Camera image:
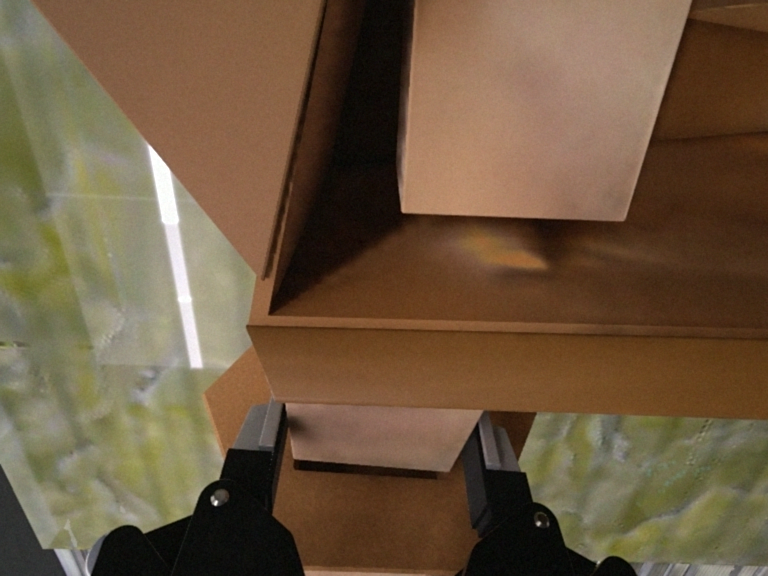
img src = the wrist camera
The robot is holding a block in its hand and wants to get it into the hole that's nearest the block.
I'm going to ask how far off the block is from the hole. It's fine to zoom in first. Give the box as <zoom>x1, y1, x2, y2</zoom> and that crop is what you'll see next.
<zoom>230, 200, 570, 540</zoom>
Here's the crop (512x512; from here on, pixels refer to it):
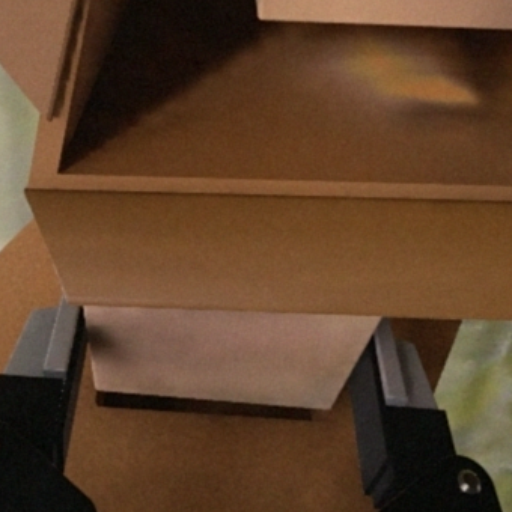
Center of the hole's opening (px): (215, 305)
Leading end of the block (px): (218, 290)
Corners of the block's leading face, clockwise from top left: (124, 191), (316, 207), (330, 410), (94, 396)
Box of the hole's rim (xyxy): [93, 211, 328, 421]
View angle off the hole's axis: 28.5°
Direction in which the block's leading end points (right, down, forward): [-0.11, 0.63, 0.77]
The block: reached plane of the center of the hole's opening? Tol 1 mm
No
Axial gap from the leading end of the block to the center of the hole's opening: 8.5 mm
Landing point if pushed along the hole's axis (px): (215, 306)
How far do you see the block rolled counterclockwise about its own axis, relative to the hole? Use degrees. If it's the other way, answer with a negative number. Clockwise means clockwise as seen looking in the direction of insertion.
-0.4
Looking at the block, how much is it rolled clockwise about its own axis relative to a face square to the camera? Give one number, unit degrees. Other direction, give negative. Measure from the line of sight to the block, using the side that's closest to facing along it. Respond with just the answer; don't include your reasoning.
-8.6
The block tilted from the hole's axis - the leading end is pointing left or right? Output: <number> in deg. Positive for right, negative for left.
-1.5
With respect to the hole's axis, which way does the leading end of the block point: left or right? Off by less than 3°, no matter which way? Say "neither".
neither
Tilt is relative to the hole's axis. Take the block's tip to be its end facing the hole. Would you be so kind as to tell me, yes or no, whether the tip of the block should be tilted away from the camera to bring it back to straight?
No
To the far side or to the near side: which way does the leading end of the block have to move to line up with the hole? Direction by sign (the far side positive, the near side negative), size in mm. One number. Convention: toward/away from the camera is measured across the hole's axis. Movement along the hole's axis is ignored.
0.1
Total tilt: 3.1°
